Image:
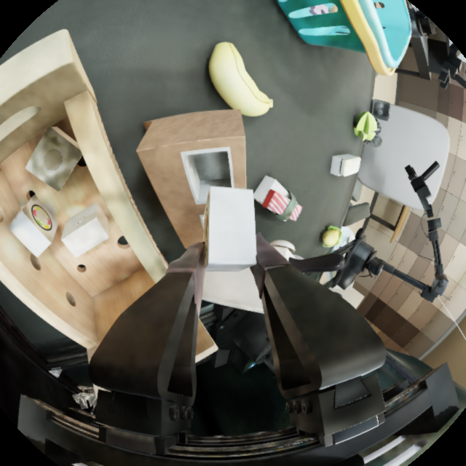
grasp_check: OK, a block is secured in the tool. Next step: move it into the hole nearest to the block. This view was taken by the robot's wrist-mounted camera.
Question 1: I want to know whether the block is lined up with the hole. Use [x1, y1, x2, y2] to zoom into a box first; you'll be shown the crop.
[140, 90, 350, 300]
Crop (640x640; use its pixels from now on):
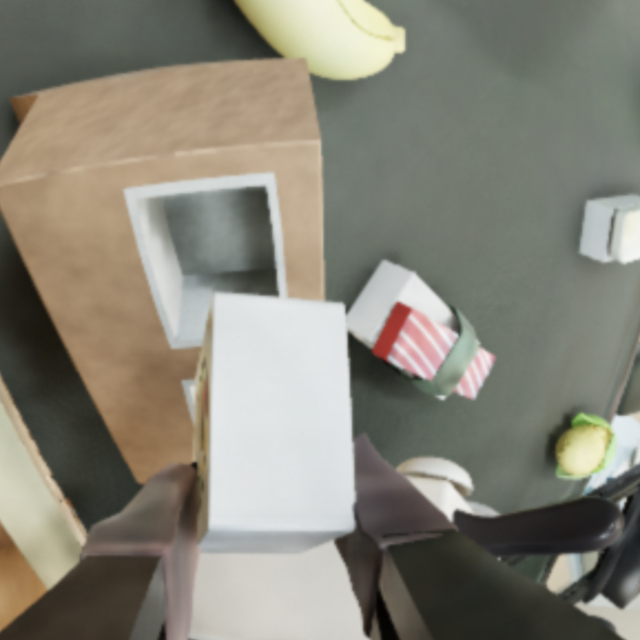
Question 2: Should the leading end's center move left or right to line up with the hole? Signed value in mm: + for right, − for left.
-9.1
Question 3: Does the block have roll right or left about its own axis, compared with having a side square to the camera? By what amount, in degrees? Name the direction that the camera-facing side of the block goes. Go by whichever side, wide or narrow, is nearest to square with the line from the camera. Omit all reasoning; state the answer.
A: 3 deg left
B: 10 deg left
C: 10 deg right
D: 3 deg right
C
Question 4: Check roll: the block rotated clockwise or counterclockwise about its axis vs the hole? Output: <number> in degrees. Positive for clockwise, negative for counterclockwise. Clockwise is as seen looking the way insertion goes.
15
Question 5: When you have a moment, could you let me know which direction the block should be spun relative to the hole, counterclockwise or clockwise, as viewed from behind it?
Counterclockwise
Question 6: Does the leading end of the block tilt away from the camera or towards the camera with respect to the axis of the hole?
towards
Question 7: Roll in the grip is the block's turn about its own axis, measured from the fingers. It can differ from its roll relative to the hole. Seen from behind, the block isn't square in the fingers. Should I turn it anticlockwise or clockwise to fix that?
anticlockwise
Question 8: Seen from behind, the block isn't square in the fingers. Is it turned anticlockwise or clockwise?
clockwise
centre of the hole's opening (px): (214, 271)
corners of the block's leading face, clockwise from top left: (213, 287), (344, 299), (293, 381), (195, 375)
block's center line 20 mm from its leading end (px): (260, 446)
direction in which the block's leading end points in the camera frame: [-0.02, -0.96, 0.28]
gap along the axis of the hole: 19.4 mm
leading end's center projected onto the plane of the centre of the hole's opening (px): (259, 271)
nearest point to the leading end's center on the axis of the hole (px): (211, 342)
